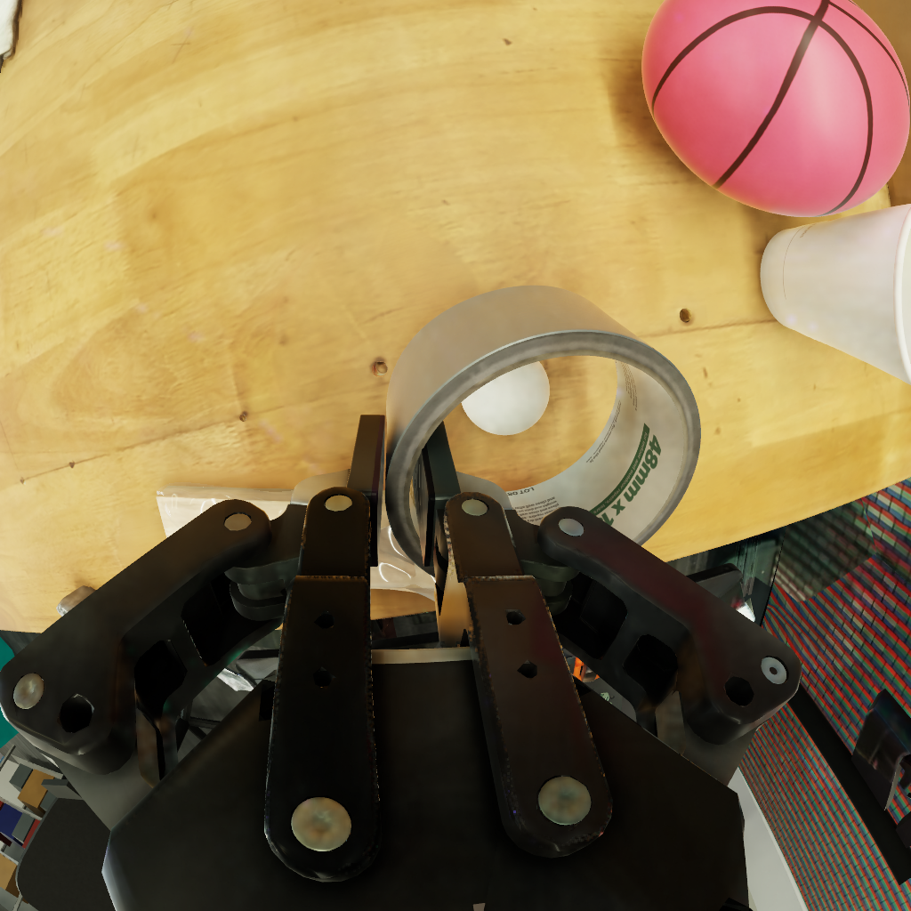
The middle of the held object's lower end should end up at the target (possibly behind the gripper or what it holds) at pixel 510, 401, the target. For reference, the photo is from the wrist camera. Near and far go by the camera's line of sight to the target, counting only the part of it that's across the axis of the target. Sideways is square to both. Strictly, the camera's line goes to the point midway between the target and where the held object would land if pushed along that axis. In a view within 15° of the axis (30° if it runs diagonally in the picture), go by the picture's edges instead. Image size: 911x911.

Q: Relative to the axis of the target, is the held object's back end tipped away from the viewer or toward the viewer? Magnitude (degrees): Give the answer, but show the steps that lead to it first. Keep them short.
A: Leading end at (516,408)
30 mm back along its center line: (540,455)
If it were straight, that would be at (532,435)
The difference has a component of 23.2 px away from the viewer
At about 3.07 px/mm, that's 23.2 / 3.07 = 7.6 mm
Its back end leans asin(7.6 / 30) = 15° that way, so its leading end points toward the viewer
Answer: 15° away

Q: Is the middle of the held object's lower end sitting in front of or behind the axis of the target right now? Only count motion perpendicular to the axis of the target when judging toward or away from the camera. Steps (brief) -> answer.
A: Leading end at (516,408), target at (510,401)
Gap along the axis ≈ 20.5 mm
Pushed straight on, it lands at (508,394)
Its miss has a component of 6.7 px toward the viewer
Scale that way ≈ 2.4 px/mm
Offset = 6.7 / 2.4 = 2.8 mm
Answer: In front
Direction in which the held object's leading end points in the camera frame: [-0.14, -0.56, 0.82]
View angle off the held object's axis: 32°
